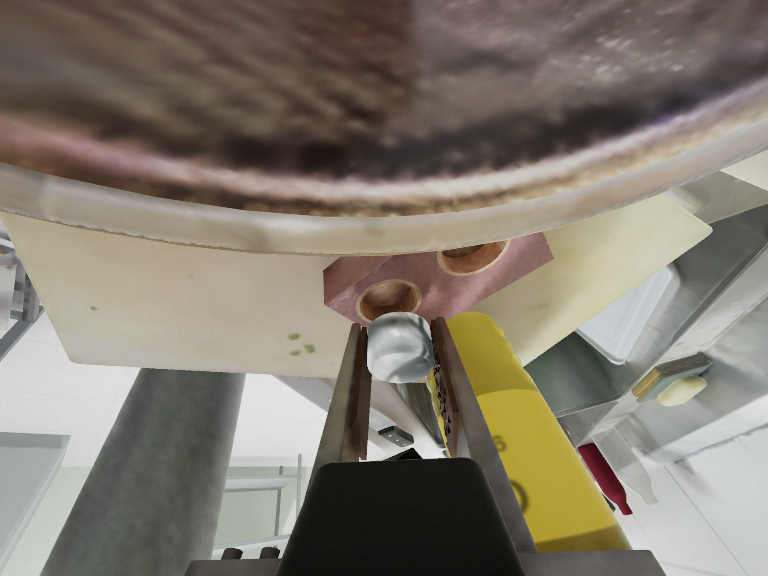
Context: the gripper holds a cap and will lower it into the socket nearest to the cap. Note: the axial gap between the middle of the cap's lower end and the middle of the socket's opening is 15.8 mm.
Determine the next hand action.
Tilt the cap's tail end 9° right and 2° to the far side, pivoting on its leading end. Shift the cap 1.2 mm left and 3.2 mm to the near side. Then guide it straight in.
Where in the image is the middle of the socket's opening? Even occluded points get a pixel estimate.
[389, 303]
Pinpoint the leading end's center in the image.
[398, 331]
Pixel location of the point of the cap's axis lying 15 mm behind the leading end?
[400, 359]
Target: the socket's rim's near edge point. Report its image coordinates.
[383, 283]
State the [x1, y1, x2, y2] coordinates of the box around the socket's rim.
[359, 282, 418, 322]
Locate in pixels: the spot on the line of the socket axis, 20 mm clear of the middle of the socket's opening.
[397, 335]
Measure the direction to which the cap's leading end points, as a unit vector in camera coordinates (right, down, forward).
[-0.01, -0.71, 0.71]
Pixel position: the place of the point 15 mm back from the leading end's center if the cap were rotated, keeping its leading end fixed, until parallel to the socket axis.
[405, 358]
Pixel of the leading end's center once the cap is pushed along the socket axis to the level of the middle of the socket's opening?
[392, 307]
